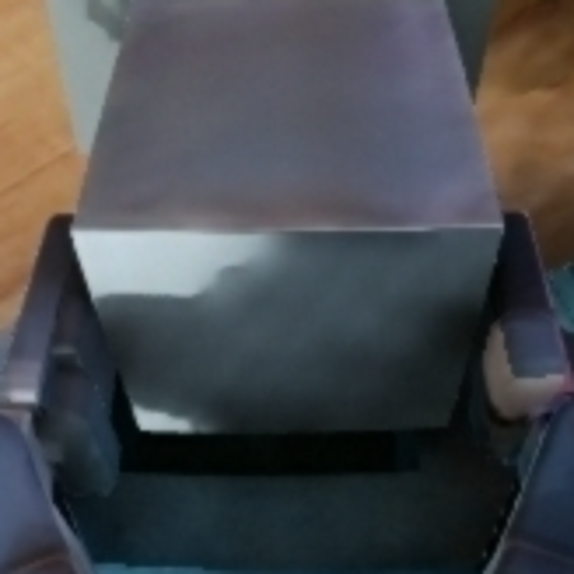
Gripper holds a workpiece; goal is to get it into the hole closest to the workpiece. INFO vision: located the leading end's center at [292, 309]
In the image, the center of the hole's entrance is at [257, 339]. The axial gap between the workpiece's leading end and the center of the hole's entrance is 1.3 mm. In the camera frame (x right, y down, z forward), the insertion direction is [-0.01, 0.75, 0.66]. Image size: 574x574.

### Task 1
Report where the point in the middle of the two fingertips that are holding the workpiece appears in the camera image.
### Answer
[288, 227]

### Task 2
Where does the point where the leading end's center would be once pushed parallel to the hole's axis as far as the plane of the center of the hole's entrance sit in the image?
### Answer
[292, 312]

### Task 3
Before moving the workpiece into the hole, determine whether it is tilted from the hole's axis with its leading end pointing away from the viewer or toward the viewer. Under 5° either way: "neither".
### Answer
neither

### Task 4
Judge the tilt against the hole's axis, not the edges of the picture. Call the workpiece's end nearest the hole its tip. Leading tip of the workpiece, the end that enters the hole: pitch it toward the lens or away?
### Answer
Away

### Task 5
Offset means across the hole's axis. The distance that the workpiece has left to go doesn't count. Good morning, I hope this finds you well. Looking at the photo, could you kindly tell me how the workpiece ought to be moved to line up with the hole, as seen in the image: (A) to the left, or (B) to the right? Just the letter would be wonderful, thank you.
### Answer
A

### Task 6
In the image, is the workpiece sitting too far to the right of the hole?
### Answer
Yes

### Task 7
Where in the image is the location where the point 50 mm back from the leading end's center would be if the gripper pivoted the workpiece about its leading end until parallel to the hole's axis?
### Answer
[288, 138]

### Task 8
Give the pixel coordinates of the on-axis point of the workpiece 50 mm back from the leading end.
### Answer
[287, 132]

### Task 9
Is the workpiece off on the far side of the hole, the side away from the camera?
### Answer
Yes

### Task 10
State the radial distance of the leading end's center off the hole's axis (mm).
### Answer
9.9 mm

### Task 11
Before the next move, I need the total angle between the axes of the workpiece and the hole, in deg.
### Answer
2°
